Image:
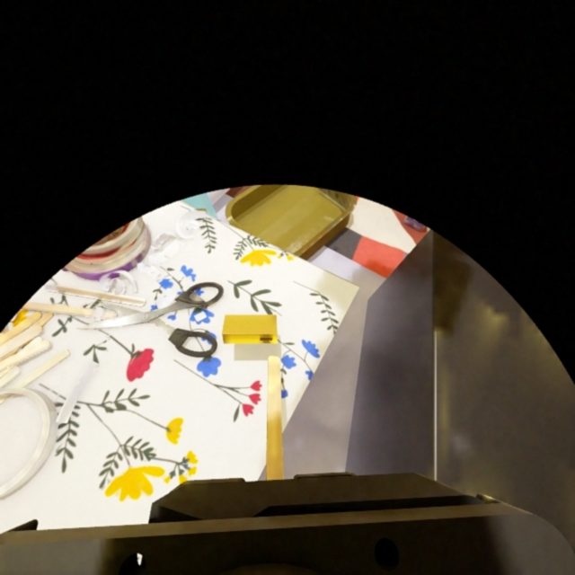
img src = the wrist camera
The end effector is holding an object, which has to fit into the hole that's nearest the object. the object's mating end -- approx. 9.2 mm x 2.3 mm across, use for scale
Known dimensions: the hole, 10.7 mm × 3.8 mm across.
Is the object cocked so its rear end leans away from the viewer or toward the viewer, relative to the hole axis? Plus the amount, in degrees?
toward, 8°
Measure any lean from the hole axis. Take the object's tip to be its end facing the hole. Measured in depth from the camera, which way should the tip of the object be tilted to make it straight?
Toward the camera
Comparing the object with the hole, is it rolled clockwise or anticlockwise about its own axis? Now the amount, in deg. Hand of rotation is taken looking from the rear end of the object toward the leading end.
Can't tell exactly from this view: somewhere between 25° clockwise and 10° anticlockwise. I'd look again from closer, or from another side.
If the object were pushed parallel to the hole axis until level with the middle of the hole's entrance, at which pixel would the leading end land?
(273,338)
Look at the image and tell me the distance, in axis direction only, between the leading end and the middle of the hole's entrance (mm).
17.8 mm
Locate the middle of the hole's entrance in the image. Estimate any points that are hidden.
(266,339)
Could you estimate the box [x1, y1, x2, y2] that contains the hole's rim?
[259, 337, 272, 340]
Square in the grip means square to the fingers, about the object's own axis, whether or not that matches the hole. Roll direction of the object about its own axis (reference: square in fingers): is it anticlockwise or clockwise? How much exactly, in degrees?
Hard to tell from this view: somewhere between 25° clockwise and 11° anticlockwise. I'd look again from closer, or from another side.
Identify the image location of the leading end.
(273,357)
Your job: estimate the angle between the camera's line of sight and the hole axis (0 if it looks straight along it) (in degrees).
53°
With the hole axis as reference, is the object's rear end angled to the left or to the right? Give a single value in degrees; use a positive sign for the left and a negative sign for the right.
1
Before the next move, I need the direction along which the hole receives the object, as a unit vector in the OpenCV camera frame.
[-0.06, -0.67, 0.74]
